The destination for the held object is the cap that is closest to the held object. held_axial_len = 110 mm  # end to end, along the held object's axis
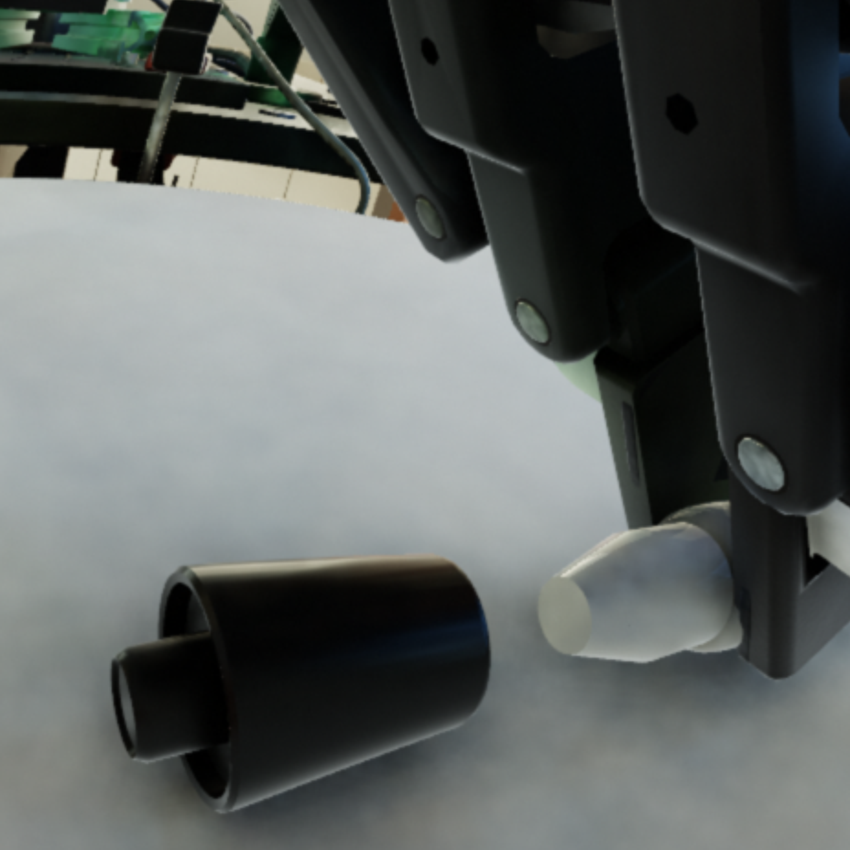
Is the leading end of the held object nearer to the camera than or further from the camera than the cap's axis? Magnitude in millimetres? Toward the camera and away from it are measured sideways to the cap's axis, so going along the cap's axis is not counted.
0.3 mm nearer
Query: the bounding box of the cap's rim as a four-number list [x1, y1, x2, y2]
[400, 559, 488, 721]
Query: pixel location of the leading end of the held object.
[563, 615]
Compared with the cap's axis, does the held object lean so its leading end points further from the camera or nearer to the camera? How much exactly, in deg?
0 deg
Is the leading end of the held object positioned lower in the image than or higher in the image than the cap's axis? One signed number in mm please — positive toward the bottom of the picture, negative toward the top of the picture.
-0.3
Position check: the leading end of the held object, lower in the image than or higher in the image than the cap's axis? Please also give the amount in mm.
0.3 mm higher
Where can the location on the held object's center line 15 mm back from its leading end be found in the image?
[662, 589]
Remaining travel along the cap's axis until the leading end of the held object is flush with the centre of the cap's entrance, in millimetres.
14.5 mm
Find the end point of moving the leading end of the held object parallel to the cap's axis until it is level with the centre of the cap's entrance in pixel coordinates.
[442, 637]
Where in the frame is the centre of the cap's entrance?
[441, 640]
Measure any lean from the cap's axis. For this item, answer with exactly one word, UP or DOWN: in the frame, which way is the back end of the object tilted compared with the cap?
UP
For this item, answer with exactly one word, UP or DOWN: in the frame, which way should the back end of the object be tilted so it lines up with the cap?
DOWN
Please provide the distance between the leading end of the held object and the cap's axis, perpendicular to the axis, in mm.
0.4
